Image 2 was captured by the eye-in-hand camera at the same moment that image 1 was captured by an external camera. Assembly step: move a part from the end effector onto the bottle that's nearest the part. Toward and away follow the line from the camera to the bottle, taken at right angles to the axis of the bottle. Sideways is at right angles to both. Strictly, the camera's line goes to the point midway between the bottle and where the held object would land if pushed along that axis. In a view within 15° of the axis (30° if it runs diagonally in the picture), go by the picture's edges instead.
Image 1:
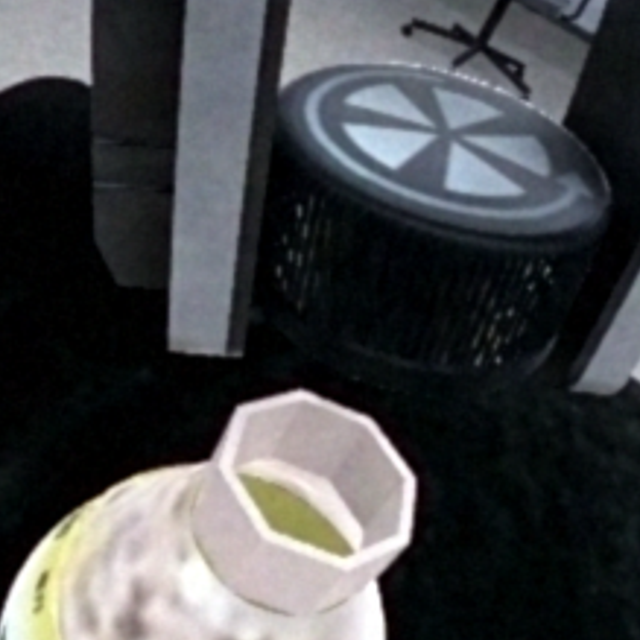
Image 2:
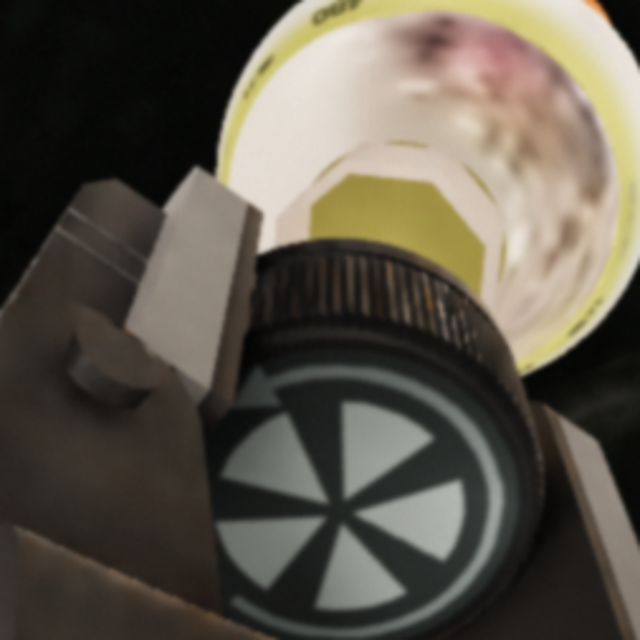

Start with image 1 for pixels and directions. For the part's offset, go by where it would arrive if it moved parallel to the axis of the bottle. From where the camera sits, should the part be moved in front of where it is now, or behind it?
in front
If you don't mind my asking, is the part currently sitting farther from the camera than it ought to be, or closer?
farther
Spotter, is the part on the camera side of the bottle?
No
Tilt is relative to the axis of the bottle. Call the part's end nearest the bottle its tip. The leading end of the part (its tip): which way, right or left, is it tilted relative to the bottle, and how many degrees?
Right, 11°
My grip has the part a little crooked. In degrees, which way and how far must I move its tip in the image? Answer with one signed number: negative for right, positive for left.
11°
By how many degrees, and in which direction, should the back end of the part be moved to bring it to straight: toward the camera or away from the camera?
6°, away from the camera
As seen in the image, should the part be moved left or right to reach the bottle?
Right
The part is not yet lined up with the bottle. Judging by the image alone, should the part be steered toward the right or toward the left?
Toward the right
